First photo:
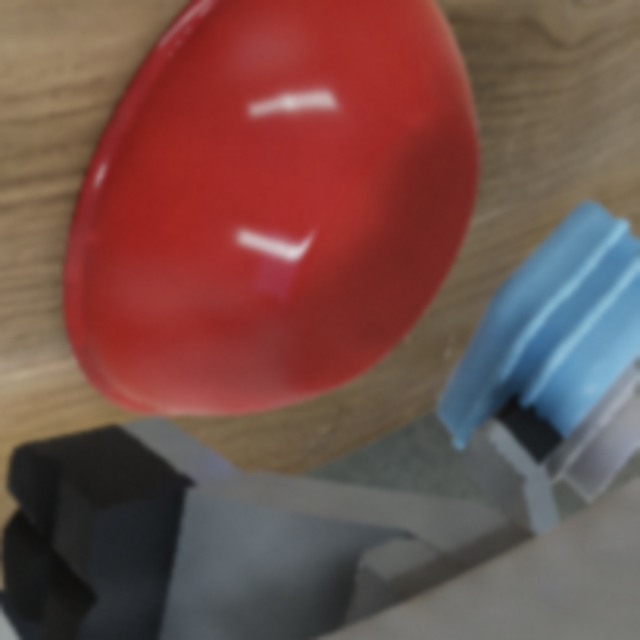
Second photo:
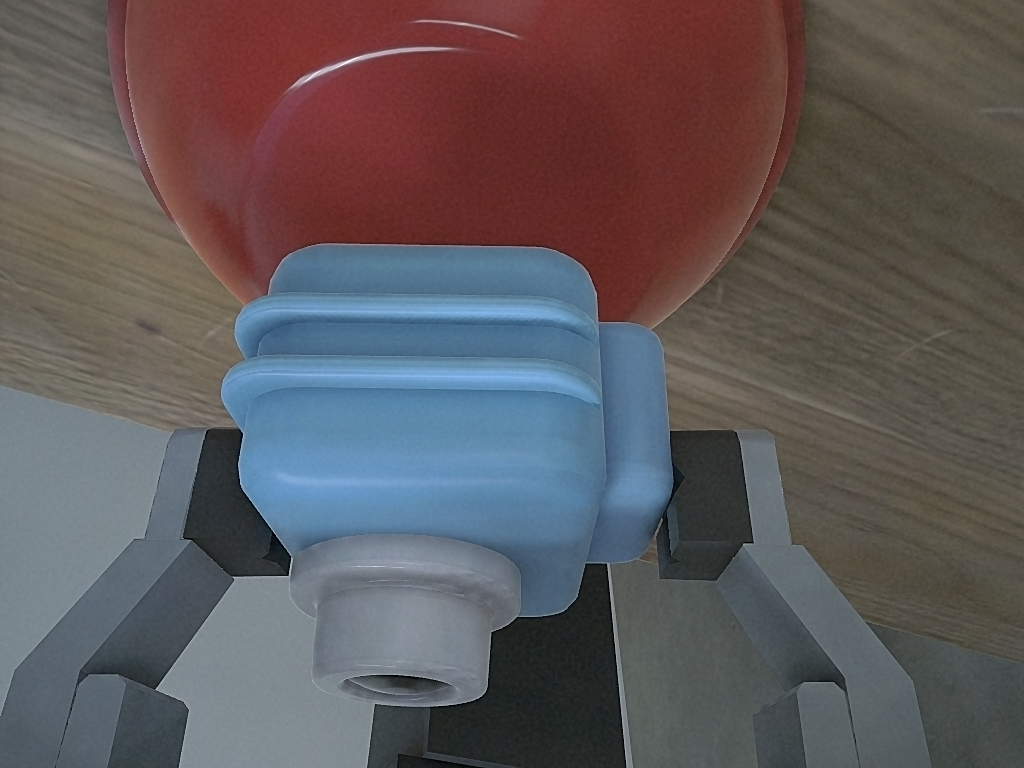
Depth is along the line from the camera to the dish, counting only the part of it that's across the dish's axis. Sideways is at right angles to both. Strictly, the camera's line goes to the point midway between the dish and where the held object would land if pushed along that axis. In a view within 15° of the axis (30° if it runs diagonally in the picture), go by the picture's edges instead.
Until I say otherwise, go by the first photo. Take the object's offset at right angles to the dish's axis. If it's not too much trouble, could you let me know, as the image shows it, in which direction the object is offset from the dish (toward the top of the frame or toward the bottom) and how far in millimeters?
Toward the top of the frame, 6.5 mm
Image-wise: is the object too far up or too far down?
Too far up
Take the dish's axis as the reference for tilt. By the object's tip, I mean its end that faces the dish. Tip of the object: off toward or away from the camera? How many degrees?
Toward, 11°
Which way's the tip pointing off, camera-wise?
Toward the camera.
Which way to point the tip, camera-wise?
Away from the camera.
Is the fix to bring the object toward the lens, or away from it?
Away from the lens, 4.8 mm.
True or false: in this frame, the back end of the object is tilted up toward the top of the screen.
False
